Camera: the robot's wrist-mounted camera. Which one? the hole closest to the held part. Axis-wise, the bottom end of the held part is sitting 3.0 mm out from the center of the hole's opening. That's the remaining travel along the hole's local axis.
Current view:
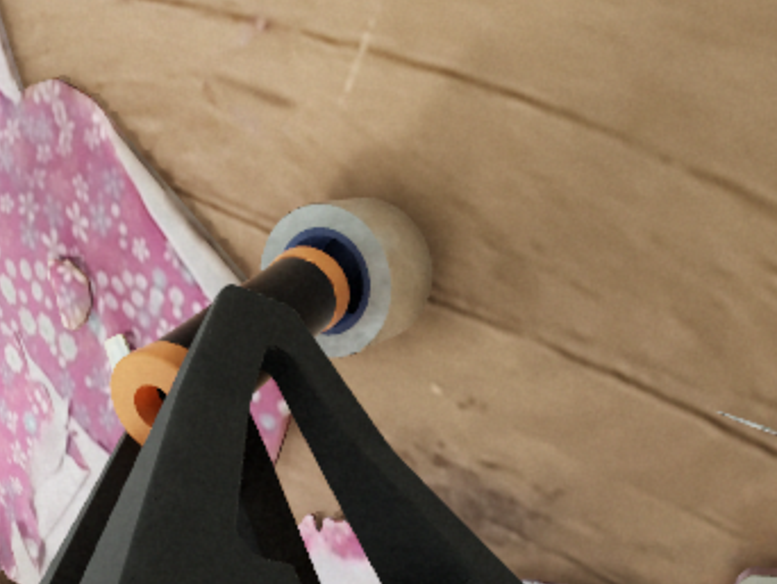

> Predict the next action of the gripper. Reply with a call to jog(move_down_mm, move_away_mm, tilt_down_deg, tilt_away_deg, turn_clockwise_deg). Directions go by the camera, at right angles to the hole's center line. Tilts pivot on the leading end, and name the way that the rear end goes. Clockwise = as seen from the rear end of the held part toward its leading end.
jog(-0.5, -1.5, -12, 4, 0)
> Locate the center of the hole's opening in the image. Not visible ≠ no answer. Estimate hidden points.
(322, 281)
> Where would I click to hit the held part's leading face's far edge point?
(274, 298)
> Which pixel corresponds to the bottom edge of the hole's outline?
(334, 326)
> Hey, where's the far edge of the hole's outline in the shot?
(285, 291)
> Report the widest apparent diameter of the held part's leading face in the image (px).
87 px
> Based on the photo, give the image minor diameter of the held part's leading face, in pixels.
73 px
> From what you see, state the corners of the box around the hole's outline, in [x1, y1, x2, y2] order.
[283, 235, 363, 327]
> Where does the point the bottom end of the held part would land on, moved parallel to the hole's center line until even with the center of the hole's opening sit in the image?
(317, 285)
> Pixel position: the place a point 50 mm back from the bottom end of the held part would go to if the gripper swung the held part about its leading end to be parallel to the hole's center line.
(143, 335)
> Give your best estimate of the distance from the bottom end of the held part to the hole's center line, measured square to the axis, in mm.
1.6 mm
